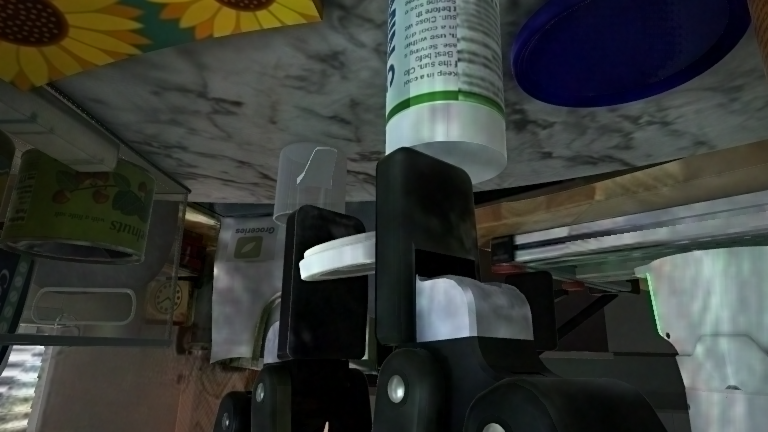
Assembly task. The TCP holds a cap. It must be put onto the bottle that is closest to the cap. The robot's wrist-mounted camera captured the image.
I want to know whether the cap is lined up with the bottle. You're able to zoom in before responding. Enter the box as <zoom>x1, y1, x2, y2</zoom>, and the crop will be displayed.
<zoom>150, 0, 550, 400</zoom>
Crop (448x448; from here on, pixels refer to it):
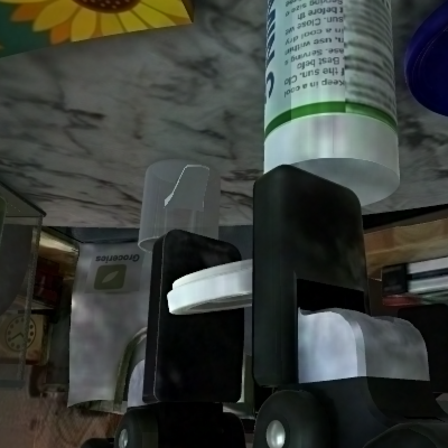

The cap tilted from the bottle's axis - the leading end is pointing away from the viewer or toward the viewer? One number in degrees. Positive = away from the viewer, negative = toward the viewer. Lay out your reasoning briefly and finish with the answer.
Leading end at [248, 271]
10 mm back along its center line: [257, 320]
If it were straight, that would be at [247, 320]
The difference has a component of 0.7 px away from the viewer
At about 0.74 px/mm, that's 0.7 / 0.74 = 0.9 mm
Its tail end leans asin(0.9 / 10) = 5° that way, so its leading end points toward the viewer
Final answer: -5

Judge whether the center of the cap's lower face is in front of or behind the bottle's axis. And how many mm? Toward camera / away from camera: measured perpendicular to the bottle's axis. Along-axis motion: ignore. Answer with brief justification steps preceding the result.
Leading end at [248, 271], bottle at [330, 187]
Gap along the axis ≈ 19.0 mm
Pushed straight on, it lands at [250, 185]
Its miss has a component of 1.8 px toward the viewer
Scale that way ≈ 1.77 px/mm
Offset = 1.8 / 1.77 = 1.0 mm
Final answer: In front, 1.0 mm
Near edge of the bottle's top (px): [336, 157]
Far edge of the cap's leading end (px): [252, 280]
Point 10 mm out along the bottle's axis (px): [331, 231]
